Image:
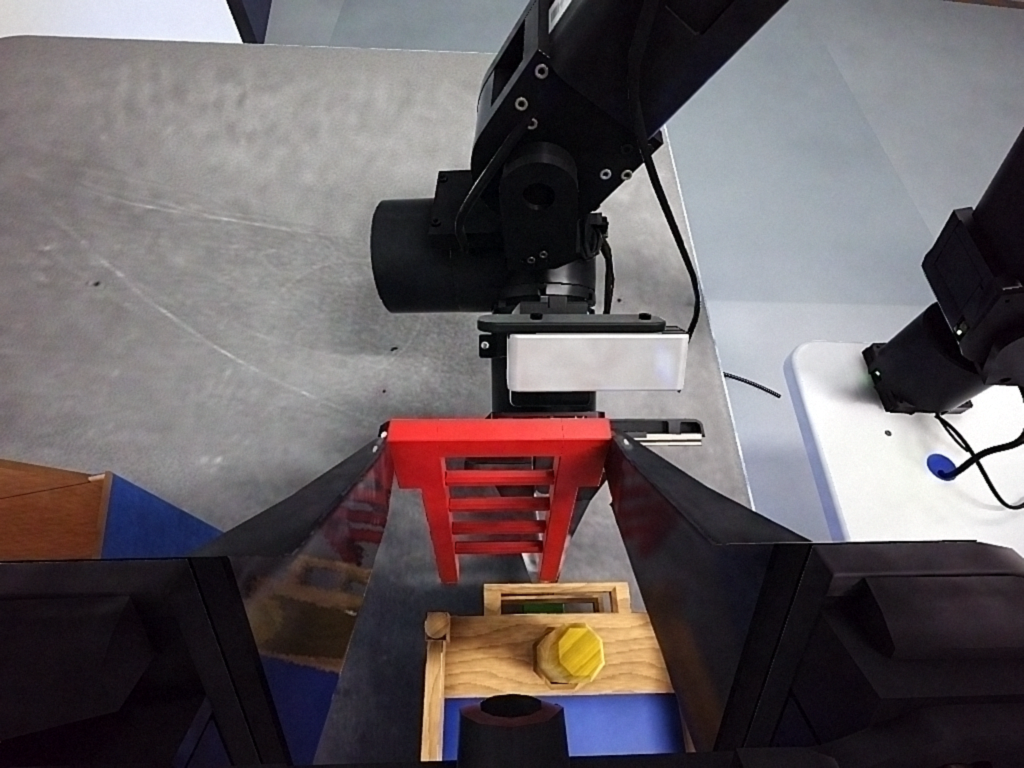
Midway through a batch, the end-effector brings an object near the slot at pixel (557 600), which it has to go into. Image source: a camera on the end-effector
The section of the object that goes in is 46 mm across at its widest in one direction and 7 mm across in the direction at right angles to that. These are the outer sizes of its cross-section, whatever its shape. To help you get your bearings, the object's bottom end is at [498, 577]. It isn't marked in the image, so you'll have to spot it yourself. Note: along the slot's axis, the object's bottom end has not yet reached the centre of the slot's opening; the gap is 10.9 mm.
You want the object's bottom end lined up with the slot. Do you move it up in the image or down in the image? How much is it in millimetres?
7.4 mm down
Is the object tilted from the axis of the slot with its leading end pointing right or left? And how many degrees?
0 deg
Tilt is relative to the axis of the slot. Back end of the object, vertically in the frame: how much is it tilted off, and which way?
12°, up
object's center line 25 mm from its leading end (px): [498, 551]
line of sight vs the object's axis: 21 deg
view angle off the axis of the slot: 9 deg
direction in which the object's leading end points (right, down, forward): [-0.02, 0.67, 0.74]
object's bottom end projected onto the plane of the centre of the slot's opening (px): [498, 581]
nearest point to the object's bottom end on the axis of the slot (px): [560, 597]
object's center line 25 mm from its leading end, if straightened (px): [499, 566]
